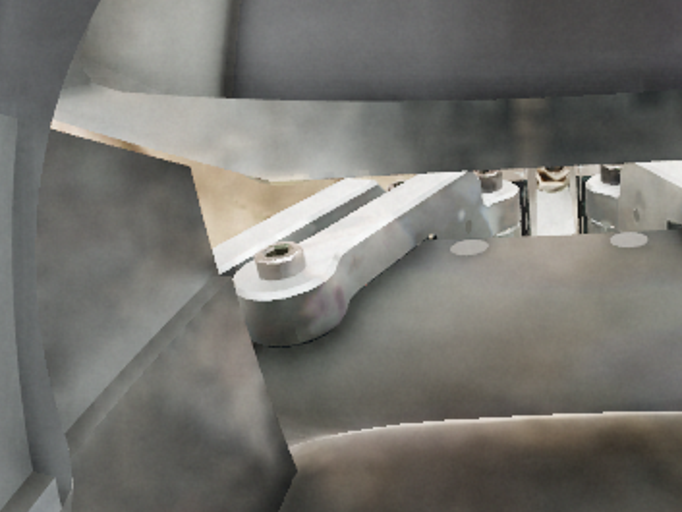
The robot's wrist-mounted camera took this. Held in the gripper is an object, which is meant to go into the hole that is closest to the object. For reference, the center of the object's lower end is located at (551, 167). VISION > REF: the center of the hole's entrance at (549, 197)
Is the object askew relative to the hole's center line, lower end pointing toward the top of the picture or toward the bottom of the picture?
up

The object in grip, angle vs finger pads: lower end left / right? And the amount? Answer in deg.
Hard to tell from this view: somewhere between 29° left and 44° right. A closer look or another angle would help.

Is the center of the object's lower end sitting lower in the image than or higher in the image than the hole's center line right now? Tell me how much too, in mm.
higher, 2 mm

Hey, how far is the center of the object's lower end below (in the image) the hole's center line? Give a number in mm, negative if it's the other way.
-2

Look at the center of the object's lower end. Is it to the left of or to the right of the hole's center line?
left

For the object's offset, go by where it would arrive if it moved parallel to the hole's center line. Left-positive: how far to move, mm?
-4 mm

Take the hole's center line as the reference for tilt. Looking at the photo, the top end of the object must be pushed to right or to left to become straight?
right

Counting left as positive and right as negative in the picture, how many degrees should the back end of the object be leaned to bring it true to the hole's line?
-9°

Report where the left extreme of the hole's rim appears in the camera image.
(519, 195)

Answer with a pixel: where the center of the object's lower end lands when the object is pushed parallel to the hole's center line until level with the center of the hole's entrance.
(535, 191)

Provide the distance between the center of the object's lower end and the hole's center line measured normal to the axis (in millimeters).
5 mm
